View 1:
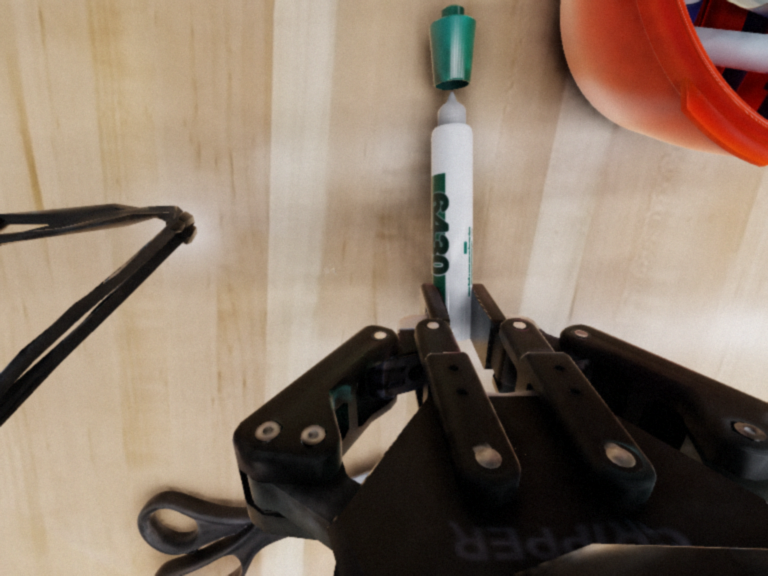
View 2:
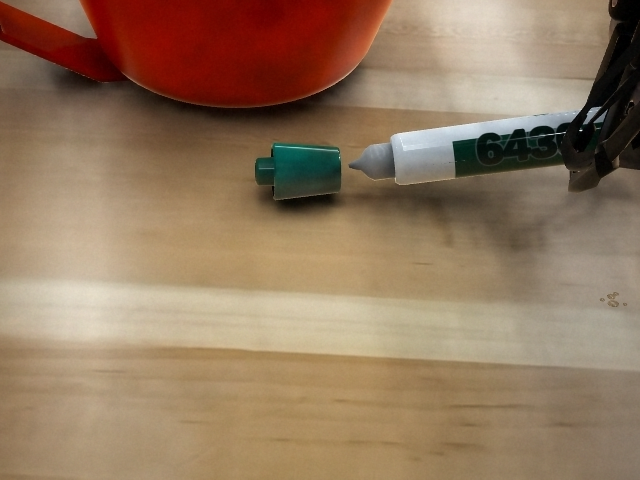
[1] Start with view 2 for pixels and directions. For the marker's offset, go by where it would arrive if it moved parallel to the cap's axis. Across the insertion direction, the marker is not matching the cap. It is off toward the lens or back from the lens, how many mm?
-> Toward the lens, 1 mm.

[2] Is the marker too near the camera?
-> Yes

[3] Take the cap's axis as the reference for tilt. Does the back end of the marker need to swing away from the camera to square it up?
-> Yes

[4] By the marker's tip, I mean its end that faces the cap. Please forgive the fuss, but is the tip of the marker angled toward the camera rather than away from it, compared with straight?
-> No

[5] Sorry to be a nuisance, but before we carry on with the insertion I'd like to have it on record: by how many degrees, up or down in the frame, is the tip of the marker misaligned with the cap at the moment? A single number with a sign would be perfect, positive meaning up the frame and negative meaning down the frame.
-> -6°

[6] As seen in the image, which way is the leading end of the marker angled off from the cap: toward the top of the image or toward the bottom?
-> bottom

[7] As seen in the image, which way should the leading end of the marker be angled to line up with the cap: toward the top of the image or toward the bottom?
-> top

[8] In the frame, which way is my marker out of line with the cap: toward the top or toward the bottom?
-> top

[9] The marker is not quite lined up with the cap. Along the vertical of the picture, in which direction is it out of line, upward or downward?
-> Upward
